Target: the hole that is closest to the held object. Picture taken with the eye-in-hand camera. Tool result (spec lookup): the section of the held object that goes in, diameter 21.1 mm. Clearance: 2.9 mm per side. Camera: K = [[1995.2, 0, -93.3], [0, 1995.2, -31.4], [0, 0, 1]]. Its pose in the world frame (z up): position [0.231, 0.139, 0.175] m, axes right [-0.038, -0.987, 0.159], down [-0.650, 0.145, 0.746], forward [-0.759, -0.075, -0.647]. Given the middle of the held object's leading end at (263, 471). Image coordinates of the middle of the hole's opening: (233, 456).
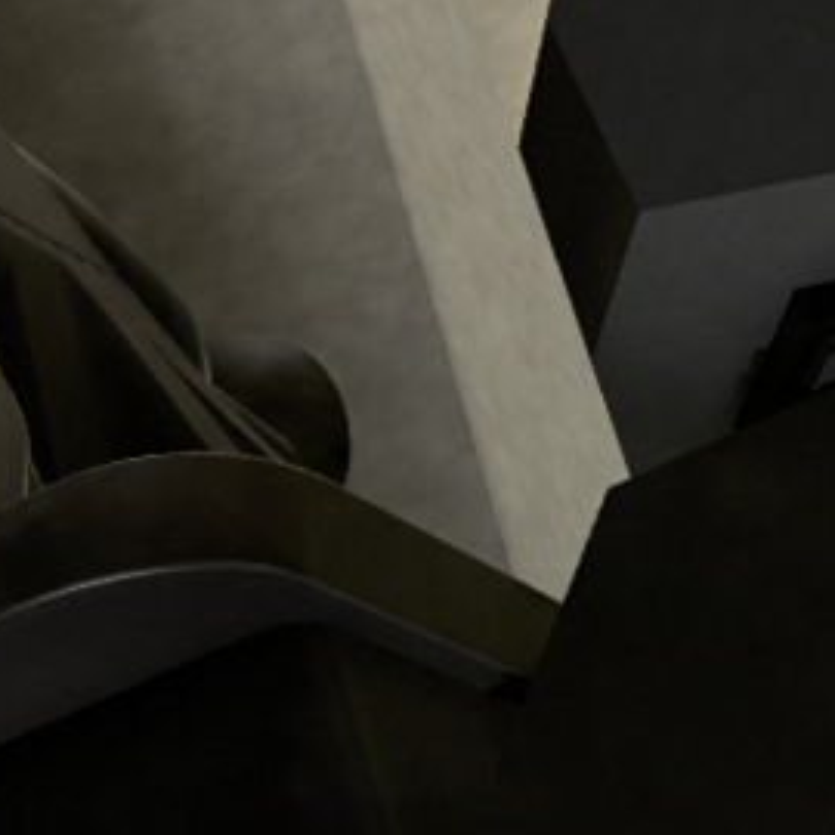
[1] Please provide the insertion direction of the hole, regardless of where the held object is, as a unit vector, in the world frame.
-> [-0.82, -0.58, 0.00]
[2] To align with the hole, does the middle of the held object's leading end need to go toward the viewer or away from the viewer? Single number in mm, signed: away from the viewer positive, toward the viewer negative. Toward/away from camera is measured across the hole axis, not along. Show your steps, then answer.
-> Leading end at (263, 471), hole at (233, 456)
Gap along the axis ≈ 17.8 mm
Pushed straight in, it lands at (350, 521)
Its miss has a component of 133.9 px toward the viewer
Scale that way ≈ 8.66 px/mm
Offset = 133.9 / 8.66 = 15.5 mm
Final answer: 15.5
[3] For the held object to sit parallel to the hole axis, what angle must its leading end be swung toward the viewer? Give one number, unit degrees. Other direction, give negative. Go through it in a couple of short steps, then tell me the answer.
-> Leading end at (263, 471)
10 mm back along its center line: (205, 435)
If it were straight, that would be at (209, 440)
The difference has a component of 6.8 px away from the viewer
At about 9.41 px/mm, that's 6.8 / 9.41 = 0.7 mm
Its back end leans asin(0.7 / 10) = 4° that way, so its leading end points toward the viewer
Final answer: -4
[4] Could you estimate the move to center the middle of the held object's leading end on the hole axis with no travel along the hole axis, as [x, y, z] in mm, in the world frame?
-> [-5.8, 8.2, -11.7]
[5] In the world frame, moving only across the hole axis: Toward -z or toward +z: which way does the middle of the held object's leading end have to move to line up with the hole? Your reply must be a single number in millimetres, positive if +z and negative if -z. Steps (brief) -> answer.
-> Move toward the bottom of the picture ≈ 0.2 mm, along [-0.44, 0.62, 0.65]
Move away from the viewer ≈ 15.5 mm, along [-0.37, 0.53, -0.76]
z: 0.2 × 0.65 + 15.5 × -0.76 = -11.6 mm
Final answer: -11.6
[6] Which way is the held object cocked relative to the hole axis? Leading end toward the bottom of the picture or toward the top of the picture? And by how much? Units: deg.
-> 1° down
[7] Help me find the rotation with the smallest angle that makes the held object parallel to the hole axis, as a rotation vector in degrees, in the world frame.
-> [2, -3, -2]
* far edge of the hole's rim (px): (142, 403)
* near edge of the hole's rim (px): (333, 513)
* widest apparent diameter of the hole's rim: 257 px
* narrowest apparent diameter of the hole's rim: 218 px
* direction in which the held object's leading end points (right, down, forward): [0.64, 0.48, 0.60]
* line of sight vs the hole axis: 33°
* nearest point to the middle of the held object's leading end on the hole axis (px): (144, 405)
